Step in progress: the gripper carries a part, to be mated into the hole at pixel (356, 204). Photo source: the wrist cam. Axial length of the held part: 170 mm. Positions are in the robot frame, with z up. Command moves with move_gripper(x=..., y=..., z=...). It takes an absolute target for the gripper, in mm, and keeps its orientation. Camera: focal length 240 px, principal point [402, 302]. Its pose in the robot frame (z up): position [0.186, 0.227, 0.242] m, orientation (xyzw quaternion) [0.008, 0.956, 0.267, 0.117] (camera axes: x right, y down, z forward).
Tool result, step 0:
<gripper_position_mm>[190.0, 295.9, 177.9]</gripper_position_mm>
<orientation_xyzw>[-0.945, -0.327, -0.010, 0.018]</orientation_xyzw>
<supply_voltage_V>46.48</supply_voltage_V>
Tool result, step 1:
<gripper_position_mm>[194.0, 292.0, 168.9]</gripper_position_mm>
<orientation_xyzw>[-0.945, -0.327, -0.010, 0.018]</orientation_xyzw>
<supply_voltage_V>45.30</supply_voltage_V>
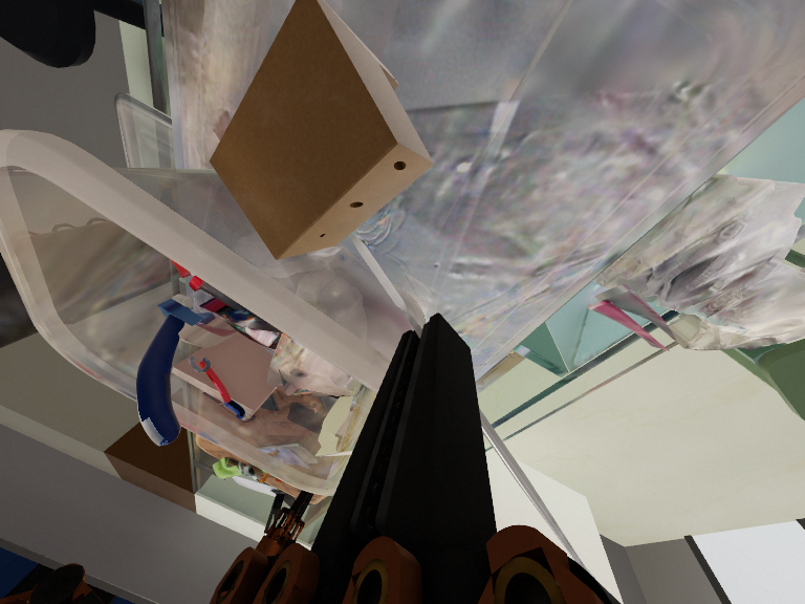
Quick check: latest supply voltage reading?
45.30 V
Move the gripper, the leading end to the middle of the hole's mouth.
move_gripper(x=192.0, y=281.4, z=165.4)
